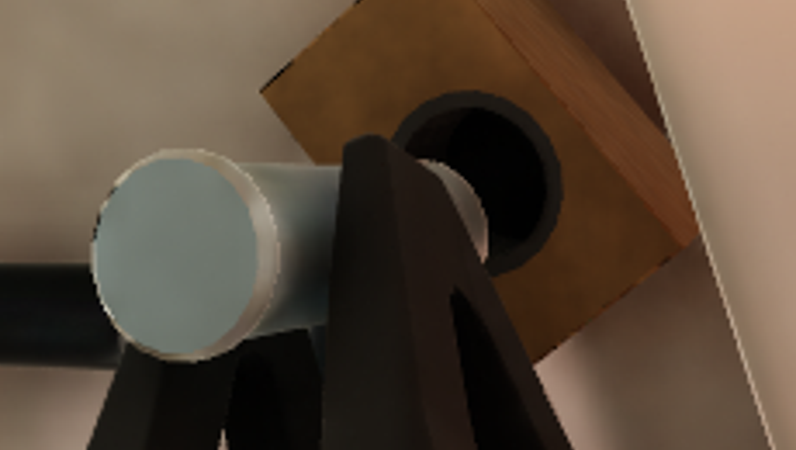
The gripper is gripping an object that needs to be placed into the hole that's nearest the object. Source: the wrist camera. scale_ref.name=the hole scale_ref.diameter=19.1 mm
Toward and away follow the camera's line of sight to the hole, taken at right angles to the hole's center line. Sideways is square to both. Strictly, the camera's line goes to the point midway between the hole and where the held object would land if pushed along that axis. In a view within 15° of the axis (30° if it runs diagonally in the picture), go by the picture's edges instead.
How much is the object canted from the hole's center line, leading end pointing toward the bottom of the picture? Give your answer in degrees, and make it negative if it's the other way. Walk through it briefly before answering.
Leading end at [418, 235]
50 mm back along its center line: [175, 254]
If it were straight, that would be at [217, 328]
The difference has a component of 84.3 px toward the top of the picture
At about 12.85 px/mm, that's 84.3 / 12.85 = 6.6 mm
Its back end leans asin(6.6 / 50) = 8° that way, so its leading end points toward the bottom of the picture
Answer: +8
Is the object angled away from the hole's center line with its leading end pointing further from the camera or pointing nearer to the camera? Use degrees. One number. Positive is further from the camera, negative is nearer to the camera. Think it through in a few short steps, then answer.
Leading end at [418, 235]
50 mm back along its center line: [175, 254]
If it were straight, that would be at [217, 328]
The difference has a component of 14.6 px further from the camera
At about 11.23 px/mm, that's 14.6 / 11.23 = 1.3 mm
Its back end leans asin(1.3 / 50) = 1° that way, so its leading end points nearer to the camera
Answer: -1
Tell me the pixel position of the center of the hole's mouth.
[470, 184]
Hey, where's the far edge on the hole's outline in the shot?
[403, 213]
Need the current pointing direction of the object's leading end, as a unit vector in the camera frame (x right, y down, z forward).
[0.45, 0.12, 0.88]
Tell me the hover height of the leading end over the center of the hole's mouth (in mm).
22.5 mm
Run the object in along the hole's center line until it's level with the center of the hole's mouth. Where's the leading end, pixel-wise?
[475, 209]
